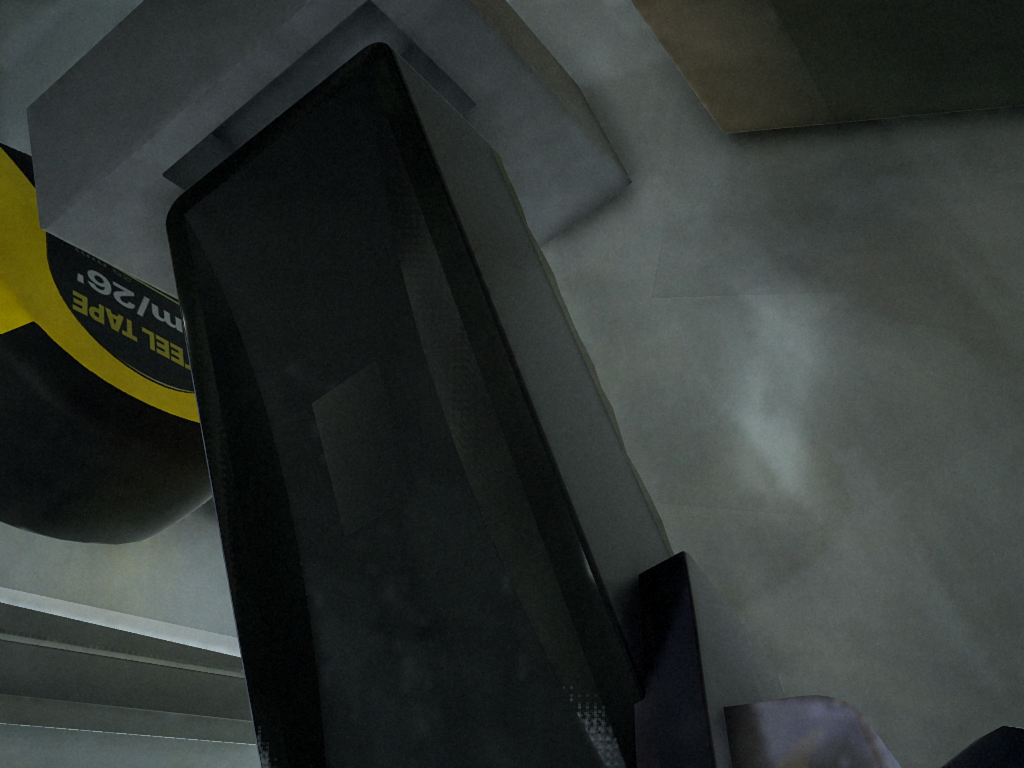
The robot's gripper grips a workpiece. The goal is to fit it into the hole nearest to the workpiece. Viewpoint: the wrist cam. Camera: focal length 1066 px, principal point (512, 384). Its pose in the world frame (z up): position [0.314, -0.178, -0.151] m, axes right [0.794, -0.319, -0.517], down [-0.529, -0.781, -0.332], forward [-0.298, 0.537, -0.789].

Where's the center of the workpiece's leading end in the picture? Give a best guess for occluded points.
(330, 172)
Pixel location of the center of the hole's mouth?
(322, 139)
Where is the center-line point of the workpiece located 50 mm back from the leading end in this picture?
(405, 412)
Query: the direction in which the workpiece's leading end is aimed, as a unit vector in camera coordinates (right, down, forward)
[-0.30, -0.78, 0.55]
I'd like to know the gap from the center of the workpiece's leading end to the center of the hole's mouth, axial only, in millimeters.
14.0 mm
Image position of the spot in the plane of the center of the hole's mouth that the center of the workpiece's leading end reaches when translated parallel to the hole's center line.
(312, 117)
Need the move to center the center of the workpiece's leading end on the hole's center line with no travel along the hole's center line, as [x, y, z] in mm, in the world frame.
[-2.0, 0.0, -5.0]
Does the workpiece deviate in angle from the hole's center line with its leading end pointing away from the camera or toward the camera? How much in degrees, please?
Away, 1°
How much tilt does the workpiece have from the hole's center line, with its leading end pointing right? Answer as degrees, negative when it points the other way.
1
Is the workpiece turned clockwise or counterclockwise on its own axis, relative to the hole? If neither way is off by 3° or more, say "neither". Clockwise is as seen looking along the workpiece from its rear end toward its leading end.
neither
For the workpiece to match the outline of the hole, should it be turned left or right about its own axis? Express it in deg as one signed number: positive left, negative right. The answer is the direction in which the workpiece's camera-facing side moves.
1
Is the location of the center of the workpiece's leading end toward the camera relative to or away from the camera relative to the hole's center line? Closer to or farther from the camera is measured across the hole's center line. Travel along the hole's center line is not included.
Toward
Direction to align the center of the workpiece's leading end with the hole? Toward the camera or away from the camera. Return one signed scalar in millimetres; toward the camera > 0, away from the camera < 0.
-5.3
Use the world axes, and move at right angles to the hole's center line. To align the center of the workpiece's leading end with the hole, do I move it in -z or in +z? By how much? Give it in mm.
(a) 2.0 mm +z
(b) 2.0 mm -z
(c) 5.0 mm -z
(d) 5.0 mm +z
c
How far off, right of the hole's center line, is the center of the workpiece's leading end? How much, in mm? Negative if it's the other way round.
-0.5
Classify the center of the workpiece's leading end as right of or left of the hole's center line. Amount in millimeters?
Left, 0.5 mm
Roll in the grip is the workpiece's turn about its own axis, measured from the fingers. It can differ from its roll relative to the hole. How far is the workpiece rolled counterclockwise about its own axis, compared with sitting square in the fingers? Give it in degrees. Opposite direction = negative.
0
